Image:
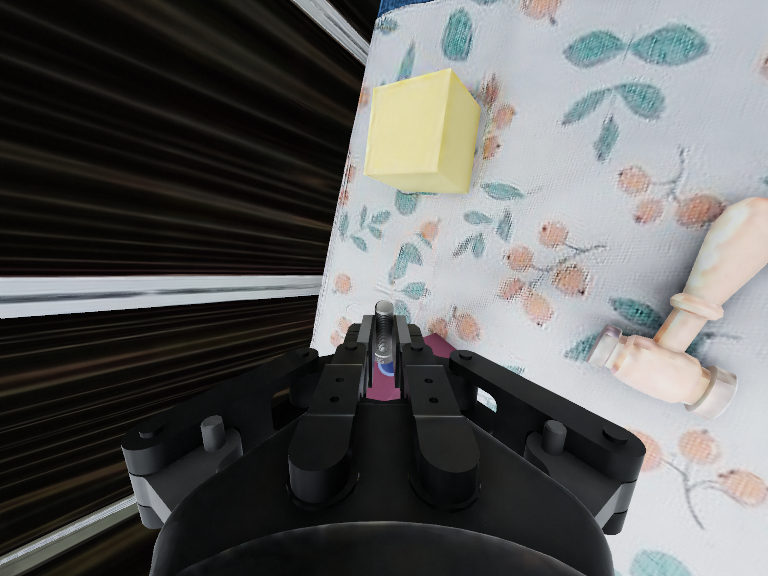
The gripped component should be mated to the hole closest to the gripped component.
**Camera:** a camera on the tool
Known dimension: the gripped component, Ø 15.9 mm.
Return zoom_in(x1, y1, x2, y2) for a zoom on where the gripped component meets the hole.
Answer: zoom_in(290, 300, 420, 430)
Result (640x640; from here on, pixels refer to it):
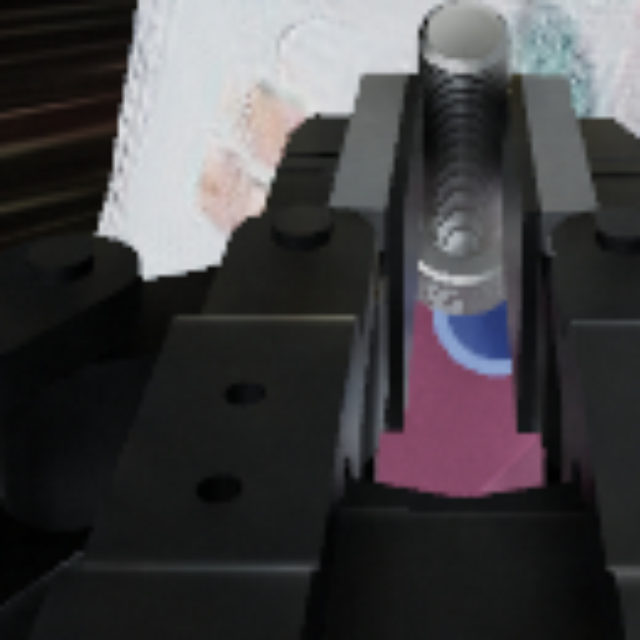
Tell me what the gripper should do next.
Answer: Swing the gripped component's tail end 23° left and 10° down in the image, pivoting on its leading end. Shift the gripped component 1 mm left. Then slide it straight in.
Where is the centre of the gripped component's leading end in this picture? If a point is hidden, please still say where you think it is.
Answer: (462, 261)
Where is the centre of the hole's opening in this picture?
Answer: (503, 295)
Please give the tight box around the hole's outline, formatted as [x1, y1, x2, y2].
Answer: [444, 234, 563, 360]
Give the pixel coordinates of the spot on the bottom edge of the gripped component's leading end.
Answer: (462, 319)
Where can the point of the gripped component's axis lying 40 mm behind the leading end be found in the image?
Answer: (463, 83)
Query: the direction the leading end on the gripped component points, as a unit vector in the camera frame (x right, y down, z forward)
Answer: [0.00, 0.65, 0.76]
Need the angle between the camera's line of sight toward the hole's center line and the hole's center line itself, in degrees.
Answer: 27°
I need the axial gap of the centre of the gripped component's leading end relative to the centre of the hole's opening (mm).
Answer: 16 mm
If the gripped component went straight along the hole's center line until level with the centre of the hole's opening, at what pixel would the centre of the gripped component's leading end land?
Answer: (507, 295)
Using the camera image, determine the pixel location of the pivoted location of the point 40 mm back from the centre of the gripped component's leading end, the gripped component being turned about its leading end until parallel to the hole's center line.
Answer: (316, 151)
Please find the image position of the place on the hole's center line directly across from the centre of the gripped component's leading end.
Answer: (458, 262)
